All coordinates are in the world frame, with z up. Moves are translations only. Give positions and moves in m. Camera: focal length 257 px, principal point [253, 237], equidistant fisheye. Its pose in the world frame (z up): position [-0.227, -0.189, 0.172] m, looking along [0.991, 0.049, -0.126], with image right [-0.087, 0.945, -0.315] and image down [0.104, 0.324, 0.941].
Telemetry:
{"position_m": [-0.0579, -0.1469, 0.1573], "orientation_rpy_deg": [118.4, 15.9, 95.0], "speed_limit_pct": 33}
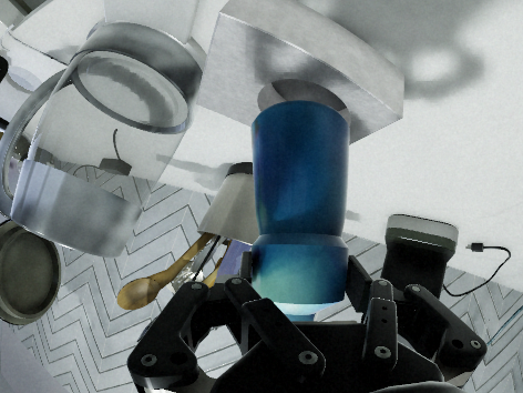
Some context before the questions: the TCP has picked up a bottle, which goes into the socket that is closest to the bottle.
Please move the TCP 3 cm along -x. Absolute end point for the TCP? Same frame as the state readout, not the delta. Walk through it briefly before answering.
Now at [-0.0579, -0.1469, 0.1573]
Move by [-0.0300, 0.0000, 0.0000]
x: -0.0579 - 0.0300 = -0.0879
y: -0.1469 + 0.0000 = -0.1469
z: 0.1573 + 0.0000 = 0.1573
Final answer: [-0.0879, -0.1469, 0.1573]
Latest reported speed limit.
33%
